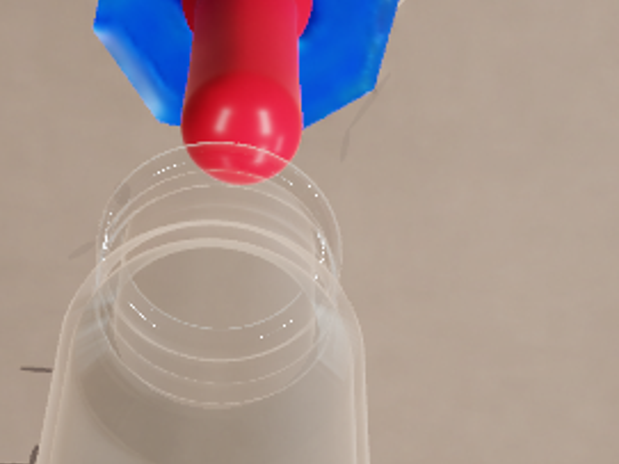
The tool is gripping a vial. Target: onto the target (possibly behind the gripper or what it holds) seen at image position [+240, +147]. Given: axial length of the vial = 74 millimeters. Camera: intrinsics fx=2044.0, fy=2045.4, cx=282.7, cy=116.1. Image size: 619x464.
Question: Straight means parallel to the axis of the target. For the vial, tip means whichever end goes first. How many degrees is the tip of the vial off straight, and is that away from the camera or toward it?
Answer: 3°, toward the camera
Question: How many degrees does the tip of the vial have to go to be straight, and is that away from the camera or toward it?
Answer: 3°, away from the camera
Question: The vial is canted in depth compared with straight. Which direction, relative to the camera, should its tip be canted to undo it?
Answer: Away from the camera
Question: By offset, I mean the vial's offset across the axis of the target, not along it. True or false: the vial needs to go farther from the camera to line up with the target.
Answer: False
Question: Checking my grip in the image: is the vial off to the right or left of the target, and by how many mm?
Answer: Left, 2 mm
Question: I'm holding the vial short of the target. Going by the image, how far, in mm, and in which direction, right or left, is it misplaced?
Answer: 2 mm, left
